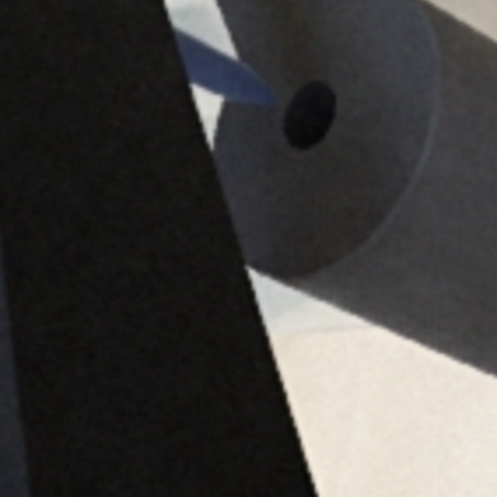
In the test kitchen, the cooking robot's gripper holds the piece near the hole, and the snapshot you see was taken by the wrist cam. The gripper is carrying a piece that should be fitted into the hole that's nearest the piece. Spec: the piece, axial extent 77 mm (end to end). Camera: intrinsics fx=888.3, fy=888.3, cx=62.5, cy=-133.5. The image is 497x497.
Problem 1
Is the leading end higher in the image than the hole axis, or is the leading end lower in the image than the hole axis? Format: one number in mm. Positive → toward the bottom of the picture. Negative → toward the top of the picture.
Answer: 0.5

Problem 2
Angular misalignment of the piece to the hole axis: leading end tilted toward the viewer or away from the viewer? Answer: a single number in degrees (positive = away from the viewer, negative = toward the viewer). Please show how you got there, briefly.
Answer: If it were straight, the piece would be seen about 55° from end-on
It's seen about 56° from end-on
Its rear end leans 56 - 55 = 1° away from the viewer, so its leading end points toward the viewer
=> -1

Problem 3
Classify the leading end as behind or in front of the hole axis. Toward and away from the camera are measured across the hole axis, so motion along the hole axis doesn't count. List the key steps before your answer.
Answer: Leading end at [274, 100], hole at [309, 114]
Gap along the axis ≈ 8.0 mm
Pushed straight in, it lands at [313, 120]
Its miss has a component of 6.3 px toward the viewer
Scale that way ≈ 4.14 px/mm
Offset = 6.3 / 4.14 = 1.5 mm
=> in front

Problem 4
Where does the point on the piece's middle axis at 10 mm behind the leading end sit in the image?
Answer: [221, 74]

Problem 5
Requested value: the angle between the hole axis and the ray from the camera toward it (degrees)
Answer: 53

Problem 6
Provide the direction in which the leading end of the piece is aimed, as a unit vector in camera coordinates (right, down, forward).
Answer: [0.85, 0.45, 0.27]

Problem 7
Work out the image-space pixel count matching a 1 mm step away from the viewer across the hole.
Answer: 4.1

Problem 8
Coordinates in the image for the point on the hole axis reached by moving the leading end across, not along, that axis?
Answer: [270, 94]
